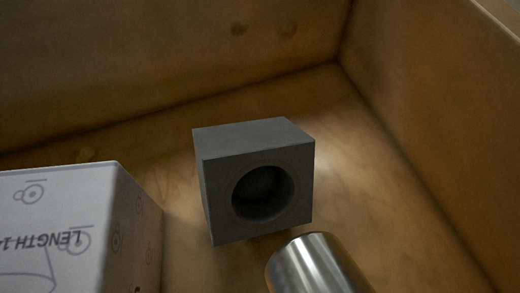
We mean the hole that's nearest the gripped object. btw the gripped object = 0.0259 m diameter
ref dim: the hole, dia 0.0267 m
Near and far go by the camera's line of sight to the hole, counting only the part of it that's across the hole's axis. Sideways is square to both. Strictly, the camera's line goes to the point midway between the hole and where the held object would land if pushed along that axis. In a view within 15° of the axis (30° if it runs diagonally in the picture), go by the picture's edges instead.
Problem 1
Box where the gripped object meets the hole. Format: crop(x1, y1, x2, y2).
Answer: crop(160, 83, 370, 293)
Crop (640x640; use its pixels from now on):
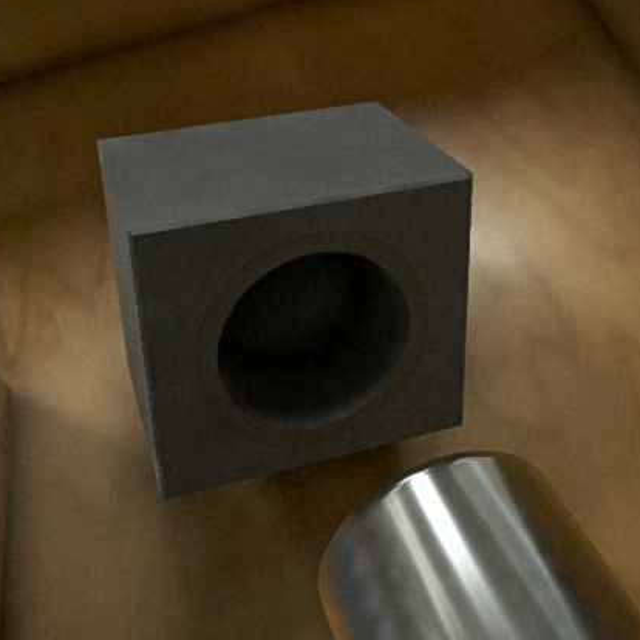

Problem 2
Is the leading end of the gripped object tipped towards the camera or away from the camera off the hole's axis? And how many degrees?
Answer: towards, 10°

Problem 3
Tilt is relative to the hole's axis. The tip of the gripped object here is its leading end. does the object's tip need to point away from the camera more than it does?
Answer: yes

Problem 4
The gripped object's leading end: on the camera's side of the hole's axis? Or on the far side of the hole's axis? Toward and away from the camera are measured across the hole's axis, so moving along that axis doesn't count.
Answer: far side
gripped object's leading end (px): (431, 532)
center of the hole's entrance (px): (316, 343)
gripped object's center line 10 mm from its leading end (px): (477, 620)
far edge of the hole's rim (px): (357, 410)
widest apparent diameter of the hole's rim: 203 px
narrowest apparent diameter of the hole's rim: 163 px
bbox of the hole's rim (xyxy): [217, 251, 409, 428]
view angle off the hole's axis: 37°
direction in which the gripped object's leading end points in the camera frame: [-0.33, -0.52, 0.79]
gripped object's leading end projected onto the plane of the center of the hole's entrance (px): (328, 366)
